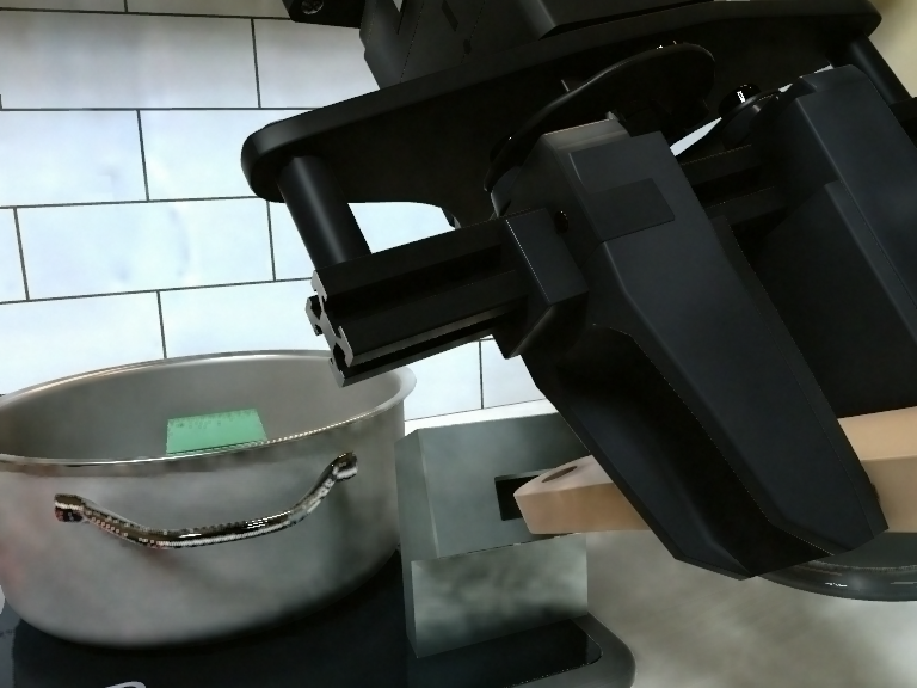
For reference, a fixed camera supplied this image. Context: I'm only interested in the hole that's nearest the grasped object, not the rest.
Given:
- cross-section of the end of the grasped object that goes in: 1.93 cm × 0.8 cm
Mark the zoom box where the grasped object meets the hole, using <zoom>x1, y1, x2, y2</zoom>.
<zoom>370, 380, 590, 600</zoom>
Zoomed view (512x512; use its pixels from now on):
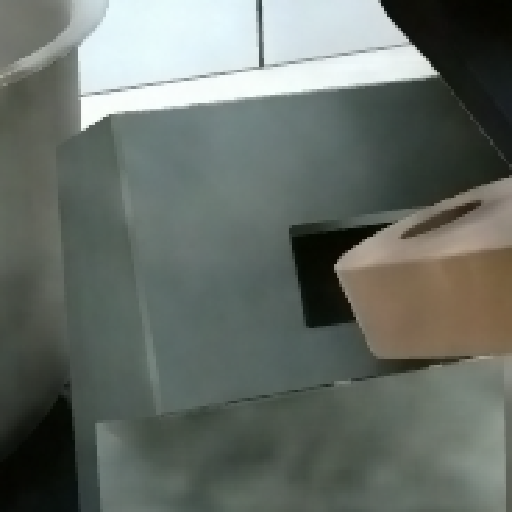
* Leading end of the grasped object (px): (409, 267)
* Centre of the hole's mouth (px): (399, 261)
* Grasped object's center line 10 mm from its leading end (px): (462, 263)
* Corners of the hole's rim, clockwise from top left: (288, 226), (487, 197), (506, 295), (306, 329)
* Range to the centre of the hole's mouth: 17.8 cm
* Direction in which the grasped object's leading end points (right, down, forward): [-0.34, 0.20, 0.92]
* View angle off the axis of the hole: 26°
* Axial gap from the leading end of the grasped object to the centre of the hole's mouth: 9.7 mm
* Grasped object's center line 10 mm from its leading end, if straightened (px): (461, 255)
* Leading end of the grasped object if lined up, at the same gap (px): (446, 250)
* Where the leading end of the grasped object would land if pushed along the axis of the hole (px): (363, 278)

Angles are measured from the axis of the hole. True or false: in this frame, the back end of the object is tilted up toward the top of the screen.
False

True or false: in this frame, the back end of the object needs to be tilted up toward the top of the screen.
True

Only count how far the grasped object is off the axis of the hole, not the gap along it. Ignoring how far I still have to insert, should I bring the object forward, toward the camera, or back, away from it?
I should bring it back.

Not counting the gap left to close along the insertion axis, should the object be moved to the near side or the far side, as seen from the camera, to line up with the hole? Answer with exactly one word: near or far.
far

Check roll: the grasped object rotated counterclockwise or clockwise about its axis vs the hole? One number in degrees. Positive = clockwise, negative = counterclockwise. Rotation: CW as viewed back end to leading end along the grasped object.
-17

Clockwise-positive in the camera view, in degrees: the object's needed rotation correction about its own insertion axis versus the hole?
17°
